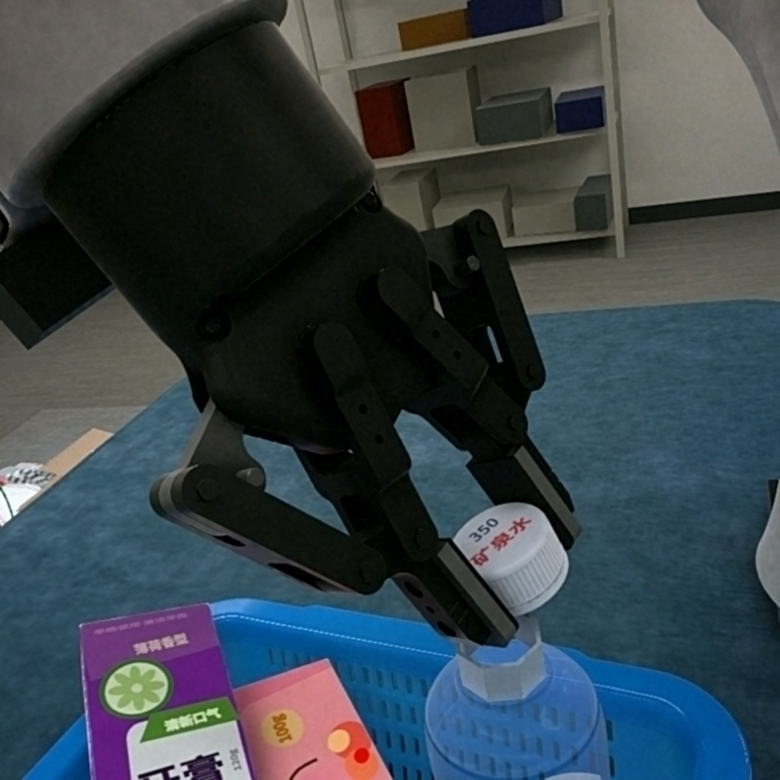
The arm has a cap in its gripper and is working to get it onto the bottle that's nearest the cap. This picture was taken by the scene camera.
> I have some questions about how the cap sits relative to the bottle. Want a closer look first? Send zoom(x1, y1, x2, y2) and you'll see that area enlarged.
zoom(430, 490, 660, 720)
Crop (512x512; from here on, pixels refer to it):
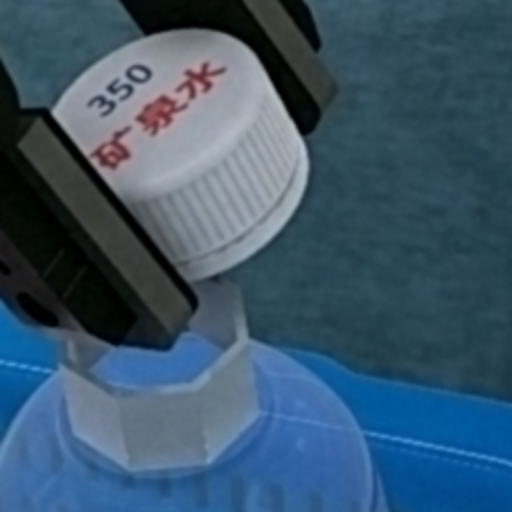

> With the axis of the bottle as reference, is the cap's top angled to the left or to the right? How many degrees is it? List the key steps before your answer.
Bottom at [196, 193]
10 mm back along its center line: [167, 142]
If it were straight, that would be at [187, 136]
The difference has a component of 20.4 px to the left
At about 7.34 px/mm, that's 20.4 / 7.34 = 2.8 mm
Its top leans asin(2.8 / 10) = 16° that way, so its bottom points to the right
=> Left, 16 degrees

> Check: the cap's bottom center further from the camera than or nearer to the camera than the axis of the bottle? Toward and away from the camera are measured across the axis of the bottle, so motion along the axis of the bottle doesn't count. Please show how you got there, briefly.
Bottom at [196, 193], bottle at [150, 323]
Gap along the axis ≈ 11.4 mm
Pushed straight on, it lands at [206, 257]
Its miss has a component of 58.3 px further from the camera
Scale that way ≈ 5.03 px/mm
Offset = 58.3 / 5.03 = 11.6 mm
=> Further
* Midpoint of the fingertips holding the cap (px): [190, 185]
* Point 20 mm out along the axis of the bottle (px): [130, 208]
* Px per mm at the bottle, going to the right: 7.3
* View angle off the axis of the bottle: 47 degrees
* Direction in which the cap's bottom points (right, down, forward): [0.46, 0.80, 0.40]
